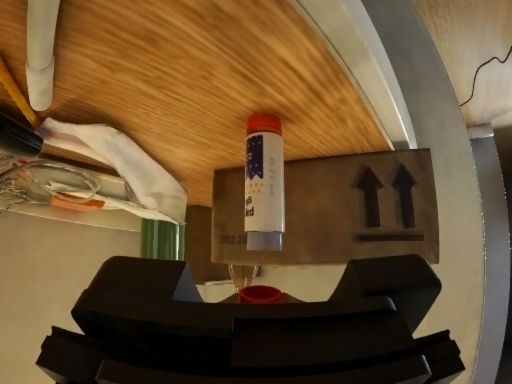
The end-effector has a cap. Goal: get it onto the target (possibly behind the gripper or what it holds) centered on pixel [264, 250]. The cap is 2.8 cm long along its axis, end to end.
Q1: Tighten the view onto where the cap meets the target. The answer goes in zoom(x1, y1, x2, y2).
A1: zoom(200, 220, 300, 320)
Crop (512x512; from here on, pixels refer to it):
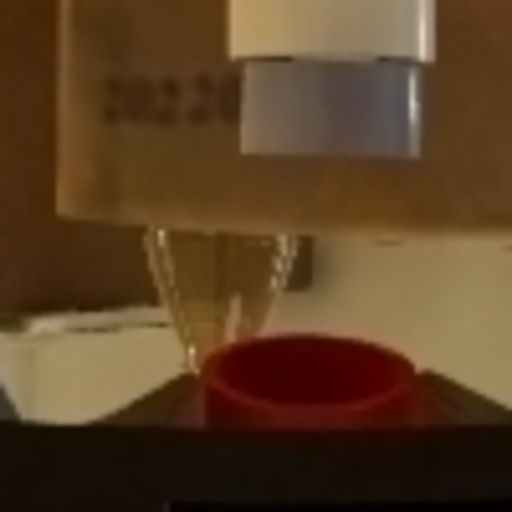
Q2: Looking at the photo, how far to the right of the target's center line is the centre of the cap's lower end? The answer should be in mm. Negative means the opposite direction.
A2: -2.1
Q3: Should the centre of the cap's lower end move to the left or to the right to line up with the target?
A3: right
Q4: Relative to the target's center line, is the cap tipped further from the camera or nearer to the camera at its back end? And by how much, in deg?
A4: 11.9 degrees further
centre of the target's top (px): [331, 155]
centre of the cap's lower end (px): [308, 369]
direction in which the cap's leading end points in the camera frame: [0.02, -1.00, 0.02]
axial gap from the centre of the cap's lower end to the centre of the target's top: 26.8 mm
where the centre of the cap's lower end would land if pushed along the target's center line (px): [313, 155]
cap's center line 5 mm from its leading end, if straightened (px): [307, 408]
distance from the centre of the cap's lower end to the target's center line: 2.4 mm
